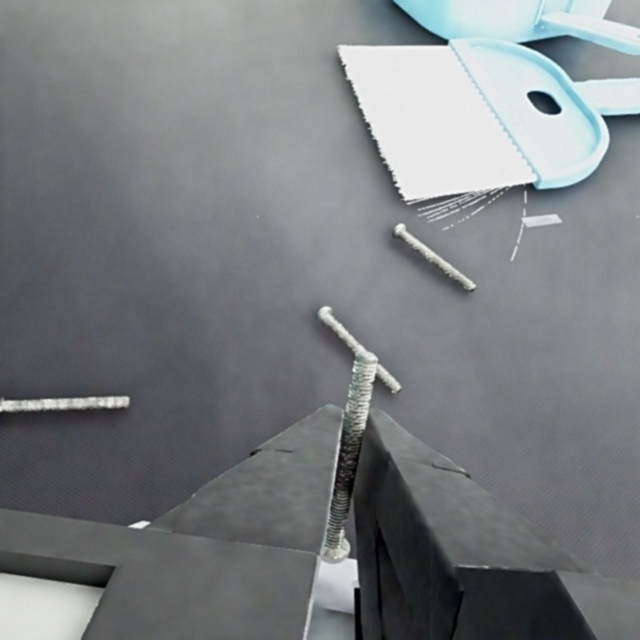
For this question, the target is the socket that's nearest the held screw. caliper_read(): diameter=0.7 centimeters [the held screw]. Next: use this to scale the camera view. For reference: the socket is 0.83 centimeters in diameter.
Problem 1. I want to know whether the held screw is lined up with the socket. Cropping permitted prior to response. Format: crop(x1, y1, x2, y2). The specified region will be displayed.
crop(190, 400, 430, 640)
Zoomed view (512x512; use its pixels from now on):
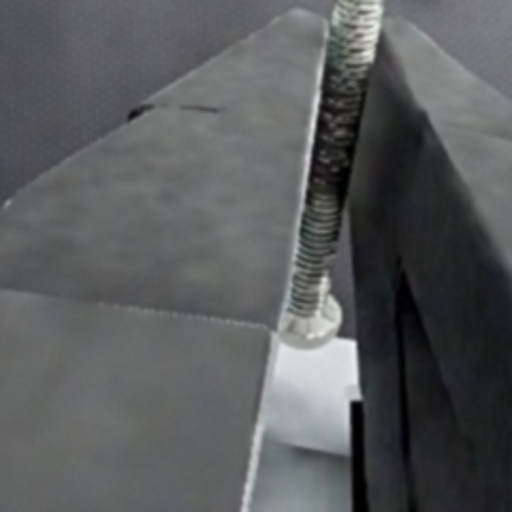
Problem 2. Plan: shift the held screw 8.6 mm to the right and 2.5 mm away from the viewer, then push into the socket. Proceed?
Not yet. Swing the held screw's tail end 4° to the left and 26° away from the viewer, pivoting on its leading end. Then make that move, and slide it straight in.
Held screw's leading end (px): (298, 332)
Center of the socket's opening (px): (387, 398)
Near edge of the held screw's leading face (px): (293, 358)
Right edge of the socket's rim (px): (432, 404)
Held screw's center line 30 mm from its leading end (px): (352, 41)
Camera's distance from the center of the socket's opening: 12.9 cm
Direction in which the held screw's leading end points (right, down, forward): [-0.14, 0.93, 0.33]
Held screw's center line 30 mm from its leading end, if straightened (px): (336, 0)
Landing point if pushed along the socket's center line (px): (292, 392)
